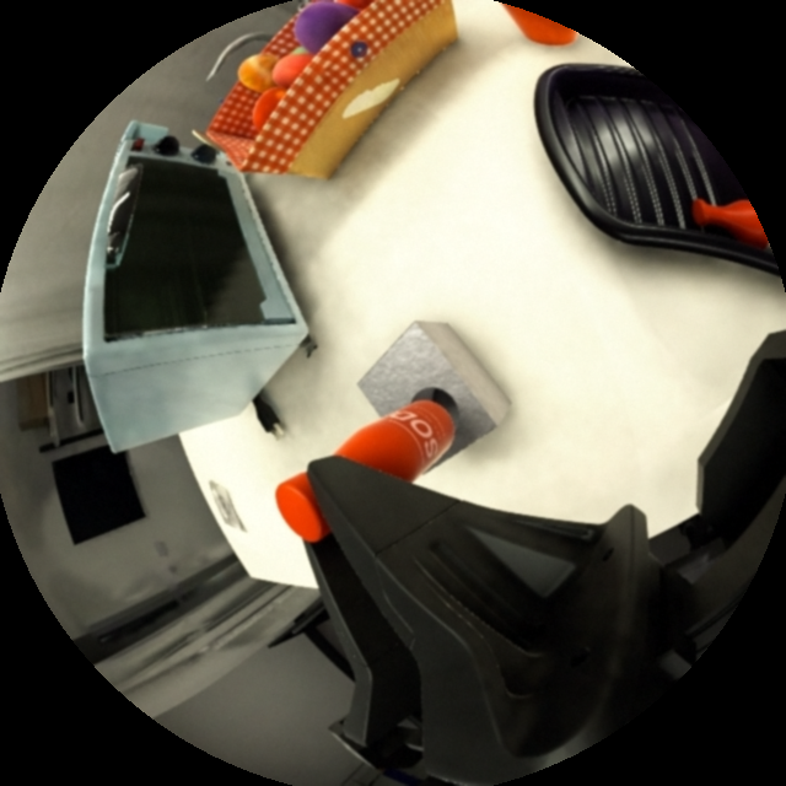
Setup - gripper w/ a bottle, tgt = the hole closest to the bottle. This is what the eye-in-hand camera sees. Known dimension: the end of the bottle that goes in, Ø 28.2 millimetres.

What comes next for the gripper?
Shift the bottle 6.4 mm left. Then push it straight in.
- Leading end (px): (428, 427)
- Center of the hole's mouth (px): (433, 414)
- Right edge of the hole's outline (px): (459, 418)
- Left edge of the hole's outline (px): (409, 409)
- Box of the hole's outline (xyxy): [409, 387, 459, 439]
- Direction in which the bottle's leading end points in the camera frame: [0.53, -0.20, 0.82]
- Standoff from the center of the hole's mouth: 20.3 mm
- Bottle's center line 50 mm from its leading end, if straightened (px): (366, 471)
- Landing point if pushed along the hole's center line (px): (444, 416)
